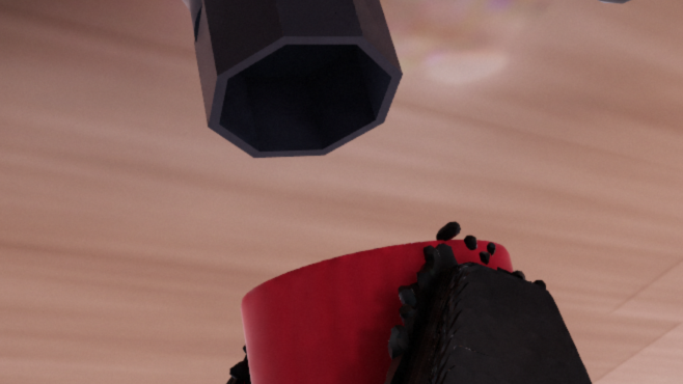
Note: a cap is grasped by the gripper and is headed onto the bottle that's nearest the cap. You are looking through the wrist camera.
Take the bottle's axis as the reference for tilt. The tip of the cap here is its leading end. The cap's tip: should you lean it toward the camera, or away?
away
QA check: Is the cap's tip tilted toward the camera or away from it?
The tip is tilted 16.3° toward the camera.
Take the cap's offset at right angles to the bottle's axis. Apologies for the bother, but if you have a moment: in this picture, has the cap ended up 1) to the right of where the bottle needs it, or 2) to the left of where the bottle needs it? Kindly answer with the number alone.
1
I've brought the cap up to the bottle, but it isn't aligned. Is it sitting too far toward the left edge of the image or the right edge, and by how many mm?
The right edge, 3.2 mm
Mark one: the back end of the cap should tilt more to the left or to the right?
right
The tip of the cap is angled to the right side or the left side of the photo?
It is angled to the right side.
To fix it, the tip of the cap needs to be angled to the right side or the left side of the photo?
It needs to be angled to the left side.
